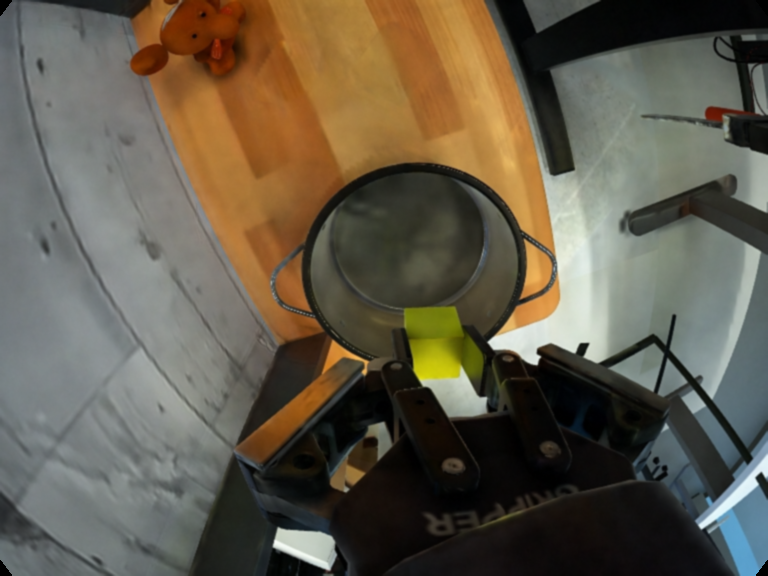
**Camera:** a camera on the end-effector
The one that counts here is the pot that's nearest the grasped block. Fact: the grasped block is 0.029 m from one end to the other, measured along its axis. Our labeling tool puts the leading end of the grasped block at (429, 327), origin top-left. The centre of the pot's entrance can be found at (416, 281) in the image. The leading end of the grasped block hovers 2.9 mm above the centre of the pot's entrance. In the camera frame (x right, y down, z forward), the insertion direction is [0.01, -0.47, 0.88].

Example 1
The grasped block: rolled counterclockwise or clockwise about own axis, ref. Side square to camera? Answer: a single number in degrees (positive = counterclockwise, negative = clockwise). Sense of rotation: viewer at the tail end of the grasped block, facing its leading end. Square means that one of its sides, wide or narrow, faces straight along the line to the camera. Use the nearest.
-10

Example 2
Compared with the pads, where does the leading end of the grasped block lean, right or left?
right

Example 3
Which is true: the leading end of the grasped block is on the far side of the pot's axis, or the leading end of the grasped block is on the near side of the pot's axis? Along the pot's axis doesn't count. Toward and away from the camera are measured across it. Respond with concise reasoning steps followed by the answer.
Leading end at (429, 327), pot at (416, 281)
Gap along the axis ≈ 2.9 mm
Pushed straight in, it lands at (428, 324)
Its miss has a component of 44.3 px to the far side
Scale that way ≈ 1.49 px/mm
Offset = 44.3 / 1.49 = 29.7 mm
Answer: far side
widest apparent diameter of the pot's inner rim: 211 px
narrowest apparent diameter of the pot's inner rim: 190 px
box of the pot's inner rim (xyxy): [310, 172, 518, 364]
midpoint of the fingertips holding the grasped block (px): (432, 340)
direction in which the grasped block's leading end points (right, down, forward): [0.02, -0.48, 0.88]
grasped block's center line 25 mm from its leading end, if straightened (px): (434, 354)
